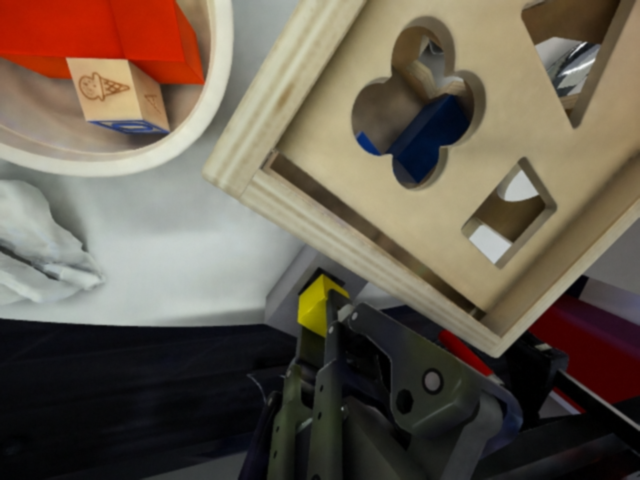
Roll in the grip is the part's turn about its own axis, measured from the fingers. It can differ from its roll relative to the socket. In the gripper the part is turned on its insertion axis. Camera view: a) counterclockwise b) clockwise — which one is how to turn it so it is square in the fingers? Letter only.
a
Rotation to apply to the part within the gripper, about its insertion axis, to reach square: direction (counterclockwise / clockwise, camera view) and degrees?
counterclockwise, 5°
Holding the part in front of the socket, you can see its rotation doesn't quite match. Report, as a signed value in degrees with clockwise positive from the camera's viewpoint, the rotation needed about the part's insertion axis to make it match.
-4 degrees
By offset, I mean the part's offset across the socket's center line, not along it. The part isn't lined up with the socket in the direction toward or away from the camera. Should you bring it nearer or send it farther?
Nearer
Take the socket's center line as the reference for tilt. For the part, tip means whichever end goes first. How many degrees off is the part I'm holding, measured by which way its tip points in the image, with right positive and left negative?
10°
